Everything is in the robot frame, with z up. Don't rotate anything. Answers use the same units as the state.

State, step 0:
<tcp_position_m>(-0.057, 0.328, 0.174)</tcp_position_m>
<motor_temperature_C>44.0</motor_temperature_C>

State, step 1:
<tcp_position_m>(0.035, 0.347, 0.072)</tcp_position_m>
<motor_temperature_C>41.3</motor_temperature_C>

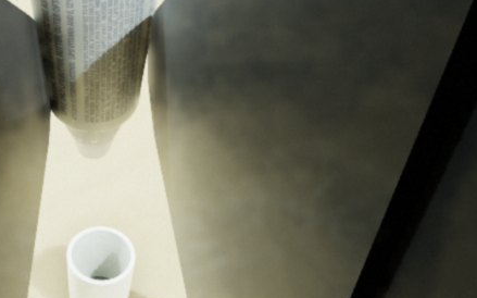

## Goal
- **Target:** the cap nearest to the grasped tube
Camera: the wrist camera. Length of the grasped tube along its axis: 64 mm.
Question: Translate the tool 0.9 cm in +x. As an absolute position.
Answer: (0.044, 0.347, 0.072)

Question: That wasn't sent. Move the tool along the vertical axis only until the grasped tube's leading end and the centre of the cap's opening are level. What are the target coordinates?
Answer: (0.035, 0.347, 0.041)

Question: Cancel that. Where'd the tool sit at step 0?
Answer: (-0.057, 0.328, 0.174)

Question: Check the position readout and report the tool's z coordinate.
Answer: 0.072
